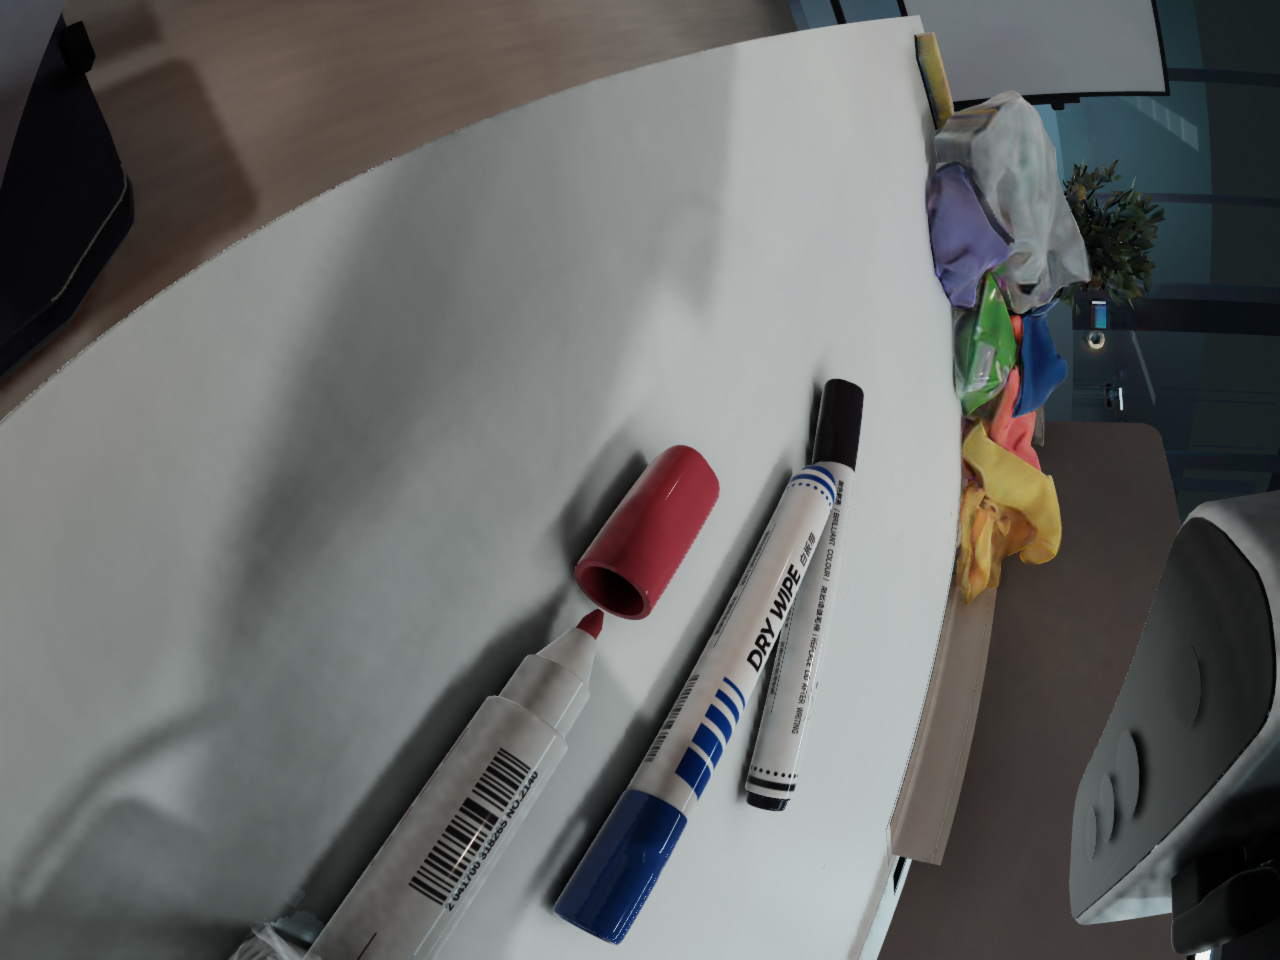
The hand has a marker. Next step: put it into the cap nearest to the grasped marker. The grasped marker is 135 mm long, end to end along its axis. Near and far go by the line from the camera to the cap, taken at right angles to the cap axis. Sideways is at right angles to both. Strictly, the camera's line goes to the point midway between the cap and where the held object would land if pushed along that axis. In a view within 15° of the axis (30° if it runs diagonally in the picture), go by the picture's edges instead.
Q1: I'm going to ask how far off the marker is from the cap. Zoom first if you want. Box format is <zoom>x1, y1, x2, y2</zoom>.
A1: <zoom>460, 530, 700, 770</zoom>
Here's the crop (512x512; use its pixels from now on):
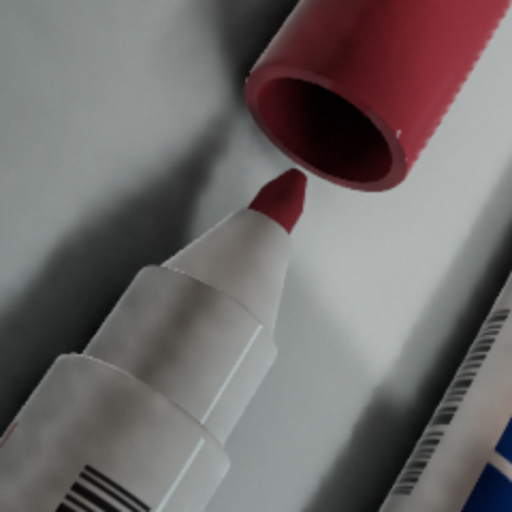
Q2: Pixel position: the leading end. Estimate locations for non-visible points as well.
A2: (300, 171)
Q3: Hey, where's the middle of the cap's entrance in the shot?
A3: (323, 131)
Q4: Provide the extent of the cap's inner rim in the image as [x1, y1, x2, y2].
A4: [257, 76, 392, 182]
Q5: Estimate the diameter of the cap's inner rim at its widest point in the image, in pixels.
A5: 154 px
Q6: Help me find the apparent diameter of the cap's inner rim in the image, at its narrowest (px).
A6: 75 px
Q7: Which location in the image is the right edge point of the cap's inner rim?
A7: (388, 174)
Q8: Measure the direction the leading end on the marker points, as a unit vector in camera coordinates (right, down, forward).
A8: [0.45, -0.64, 0.62]
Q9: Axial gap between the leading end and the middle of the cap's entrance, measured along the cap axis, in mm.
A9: 3 mm
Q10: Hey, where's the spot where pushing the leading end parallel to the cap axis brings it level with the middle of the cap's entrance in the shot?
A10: (317, 145)
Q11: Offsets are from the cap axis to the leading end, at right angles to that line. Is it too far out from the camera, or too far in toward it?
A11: Too far out from the camera, 3 mm.
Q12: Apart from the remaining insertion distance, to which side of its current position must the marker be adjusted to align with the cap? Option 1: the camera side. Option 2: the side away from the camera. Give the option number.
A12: 1
